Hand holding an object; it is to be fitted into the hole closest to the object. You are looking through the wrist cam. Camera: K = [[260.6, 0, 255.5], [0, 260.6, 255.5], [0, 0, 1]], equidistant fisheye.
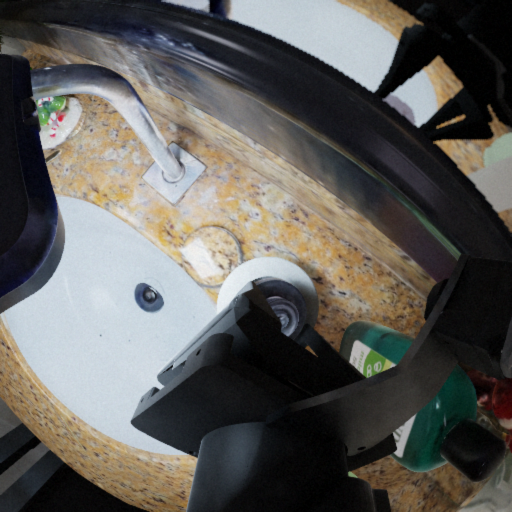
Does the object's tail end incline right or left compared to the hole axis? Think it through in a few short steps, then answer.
Leading end at [271, 313]
10 mm back along its center line: [275, 317]
If it were straight, that would be at [272, 316]
The difference has a component of 3.4 px right
At about 1.52 px/mm, that's 3.4 / 1.52 = 2.2 mm
Its tail end leans asin(2.2 / 10) = 13° that way, so its leading end points left
Answer: Right

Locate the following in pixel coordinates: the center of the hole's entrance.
[268, 308]

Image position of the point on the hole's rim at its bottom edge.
[268, 339]

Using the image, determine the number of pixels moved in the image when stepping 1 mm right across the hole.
1.3

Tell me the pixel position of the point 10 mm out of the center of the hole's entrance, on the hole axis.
[269, 310]

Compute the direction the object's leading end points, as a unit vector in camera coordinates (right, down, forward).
[-0.26, -0.03, 0.97]

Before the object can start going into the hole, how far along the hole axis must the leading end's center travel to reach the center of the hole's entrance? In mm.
Unclear when looking along the axis: roughly 14 to 35 mm. A side view would help.

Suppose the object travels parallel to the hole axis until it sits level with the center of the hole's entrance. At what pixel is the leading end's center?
[268, 308]

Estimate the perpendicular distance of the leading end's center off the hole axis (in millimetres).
0.3 mm
